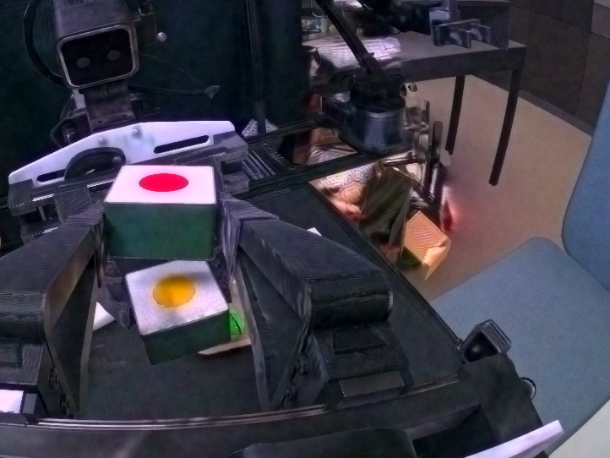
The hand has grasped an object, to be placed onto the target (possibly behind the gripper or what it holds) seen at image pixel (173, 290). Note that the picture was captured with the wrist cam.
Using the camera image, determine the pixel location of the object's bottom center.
[164, 234]
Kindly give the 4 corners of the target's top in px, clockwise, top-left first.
[123, 272], [202, 250], [232, 309], [139, 336]
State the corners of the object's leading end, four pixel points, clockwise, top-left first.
[124, 212], [212, 214], [214, 262], [107, 258]
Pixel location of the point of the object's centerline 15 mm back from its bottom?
[164, 199]
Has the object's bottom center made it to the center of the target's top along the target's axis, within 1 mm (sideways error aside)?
no
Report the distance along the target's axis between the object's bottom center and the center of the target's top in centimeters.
2.77 cm
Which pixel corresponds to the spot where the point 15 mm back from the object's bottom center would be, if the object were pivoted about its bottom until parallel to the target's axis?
[158, 203]
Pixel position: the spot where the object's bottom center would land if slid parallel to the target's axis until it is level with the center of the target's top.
[173, 284]
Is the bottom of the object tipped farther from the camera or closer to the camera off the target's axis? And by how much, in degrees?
10° closer
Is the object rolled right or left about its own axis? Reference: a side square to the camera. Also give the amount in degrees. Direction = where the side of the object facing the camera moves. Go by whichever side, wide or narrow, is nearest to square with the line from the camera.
5° left
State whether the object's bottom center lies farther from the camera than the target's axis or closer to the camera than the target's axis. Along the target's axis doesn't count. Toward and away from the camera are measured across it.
farther
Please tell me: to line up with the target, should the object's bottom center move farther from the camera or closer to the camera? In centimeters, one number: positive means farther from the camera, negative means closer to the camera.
-0.37
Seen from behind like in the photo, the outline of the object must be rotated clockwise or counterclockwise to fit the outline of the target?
counterclockwise
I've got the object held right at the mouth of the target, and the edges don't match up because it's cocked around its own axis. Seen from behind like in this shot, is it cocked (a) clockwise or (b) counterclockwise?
a
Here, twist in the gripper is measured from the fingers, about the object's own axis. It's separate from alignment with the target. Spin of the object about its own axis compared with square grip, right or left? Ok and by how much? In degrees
6° left
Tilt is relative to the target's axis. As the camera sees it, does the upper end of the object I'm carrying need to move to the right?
No
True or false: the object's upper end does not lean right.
false
